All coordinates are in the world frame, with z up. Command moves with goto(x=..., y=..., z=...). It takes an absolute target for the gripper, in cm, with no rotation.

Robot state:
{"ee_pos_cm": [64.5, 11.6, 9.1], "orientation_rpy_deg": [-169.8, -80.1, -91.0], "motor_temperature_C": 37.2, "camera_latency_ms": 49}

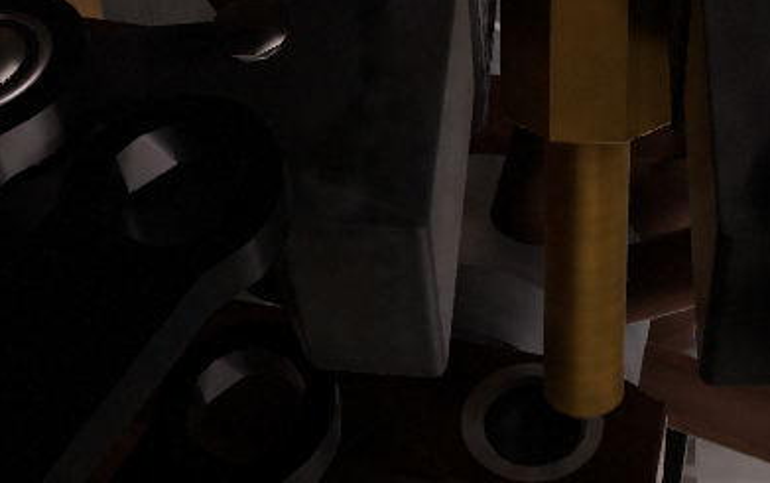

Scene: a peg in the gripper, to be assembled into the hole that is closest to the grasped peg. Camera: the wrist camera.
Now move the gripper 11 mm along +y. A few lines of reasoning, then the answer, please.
Now at [64.5, 11.6, 9.1]
Move by [0.0, 1.1, 0.0]
x: 64.5 + 0.0 = 64.5
y: 11.6 + 1.1 = 12.7
z: 9.1 + 0.0 = 9.1
Final answer: goto(x=64.5, y=12.7, z=9.1)

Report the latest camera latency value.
49 ms
